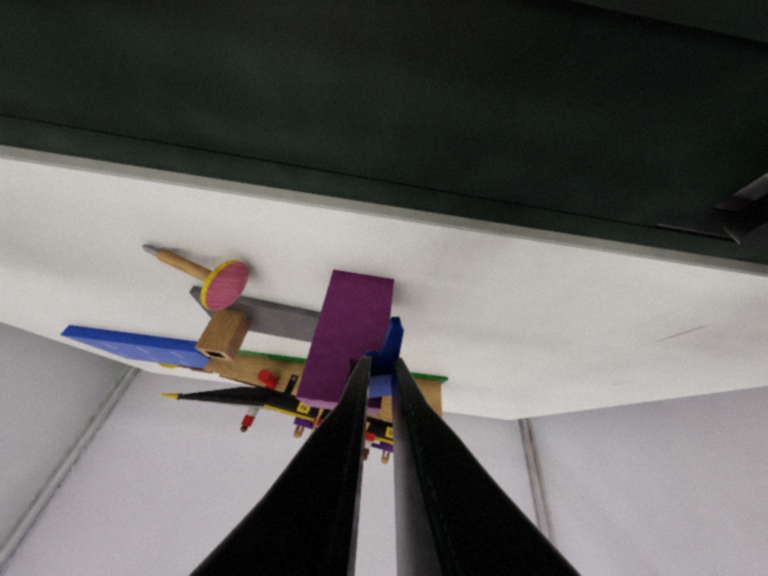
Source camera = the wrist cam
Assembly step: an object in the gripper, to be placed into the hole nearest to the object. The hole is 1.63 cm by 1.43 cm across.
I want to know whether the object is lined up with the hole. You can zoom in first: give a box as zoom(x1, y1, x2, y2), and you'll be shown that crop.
zoom(310, 320, 440, 450)
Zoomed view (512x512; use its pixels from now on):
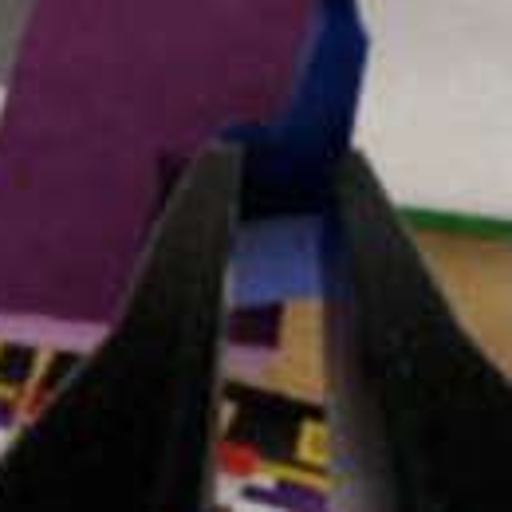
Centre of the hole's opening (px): (204, 209)
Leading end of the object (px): (275, 256)
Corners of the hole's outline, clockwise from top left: (159, 153), (265, 168), (252, 268), (140, 252)
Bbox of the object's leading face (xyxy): [220, 207, 333, 309]
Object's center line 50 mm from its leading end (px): (290, 55)
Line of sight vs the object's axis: 21°
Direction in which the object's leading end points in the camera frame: [-0.04, 0.69, 0.73]
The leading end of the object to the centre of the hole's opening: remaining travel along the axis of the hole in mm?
Hard to tell from nearly end-on: roughly 5 to 21 mm. A side view would help.
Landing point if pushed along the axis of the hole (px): (267, 270)
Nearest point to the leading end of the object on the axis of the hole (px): (207, 191)
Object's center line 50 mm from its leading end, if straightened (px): (333, 145)
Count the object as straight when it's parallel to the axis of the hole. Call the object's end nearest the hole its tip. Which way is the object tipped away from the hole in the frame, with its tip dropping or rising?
dropping
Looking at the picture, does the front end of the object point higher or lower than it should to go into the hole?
lower
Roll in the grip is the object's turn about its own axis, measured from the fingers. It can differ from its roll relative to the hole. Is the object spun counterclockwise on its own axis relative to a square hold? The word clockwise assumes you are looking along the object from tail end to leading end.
Yes
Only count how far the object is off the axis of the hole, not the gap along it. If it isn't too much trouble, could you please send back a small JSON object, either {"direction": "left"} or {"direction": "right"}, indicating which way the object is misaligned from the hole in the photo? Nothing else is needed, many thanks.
{"direction": "right"}
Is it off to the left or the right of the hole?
right
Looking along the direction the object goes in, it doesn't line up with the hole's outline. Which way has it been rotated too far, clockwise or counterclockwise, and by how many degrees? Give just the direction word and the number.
counterclockwise 13
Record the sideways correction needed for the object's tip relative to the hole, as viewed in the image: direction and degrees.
Left, 4°
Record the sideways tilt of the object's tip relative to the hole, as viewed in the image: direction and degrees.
Right, 4°
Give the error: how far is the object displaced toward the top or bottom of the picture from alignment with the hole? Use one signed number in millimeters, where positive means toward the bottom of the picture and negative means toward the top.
+8.3 mm
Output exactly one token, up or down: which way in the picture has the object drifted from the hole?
down
